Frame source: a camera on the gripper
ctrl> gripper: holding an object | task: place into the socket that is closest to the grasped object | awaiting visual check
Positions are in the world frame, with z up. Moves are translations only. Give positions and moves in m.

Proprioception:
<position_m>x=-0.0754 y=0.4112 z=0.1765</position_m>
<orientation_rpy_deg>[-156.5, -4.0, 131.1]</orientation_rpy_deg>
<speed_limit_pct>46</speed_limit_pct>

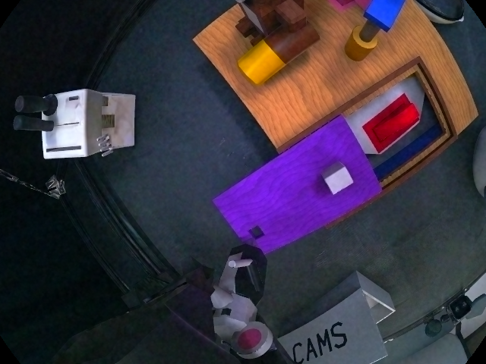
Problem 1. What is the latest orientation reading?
[-156.5, -4.0, 131.1]
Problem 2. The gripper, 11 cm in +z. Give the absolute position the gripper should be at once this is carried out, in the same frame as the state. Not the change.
x=-0.0754 y=0.4112 z=0.2865
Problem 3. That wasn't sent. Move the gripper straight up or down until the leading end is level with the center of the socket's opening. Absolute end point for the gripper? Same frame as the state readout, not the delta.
x=-0.0754 y=0.4112 z=0.1507
